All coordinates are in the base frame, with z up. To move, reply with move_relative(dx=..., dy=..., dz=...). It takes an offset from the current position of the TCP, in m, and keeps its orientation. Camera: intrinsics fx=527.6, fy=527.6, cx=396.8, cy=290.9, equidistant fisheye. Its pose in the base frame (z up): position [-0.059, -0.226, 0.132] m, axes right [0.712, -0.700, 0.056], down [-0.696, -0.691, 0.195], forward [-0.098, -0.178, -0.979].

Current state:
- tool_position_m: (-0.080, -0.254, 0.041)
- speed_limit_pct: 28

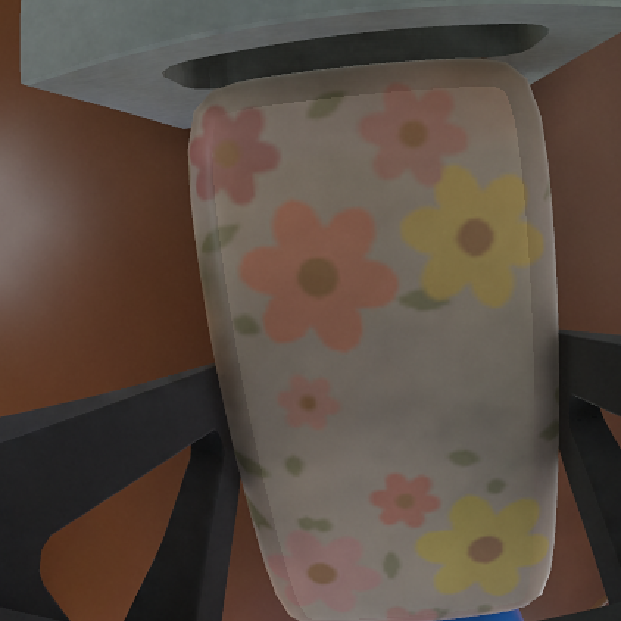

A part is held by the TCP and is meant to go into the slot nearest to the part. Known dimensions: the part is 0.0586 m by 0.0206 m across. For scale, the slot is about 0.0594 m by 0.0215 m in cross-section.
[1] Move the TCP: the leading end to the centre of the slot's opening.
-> move_relative(dx=0.001, dy=0.001, dz=0.006)
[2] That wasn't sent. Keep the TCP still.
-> move_relative(dx=0.000, dy=0.000, dz=0.000)
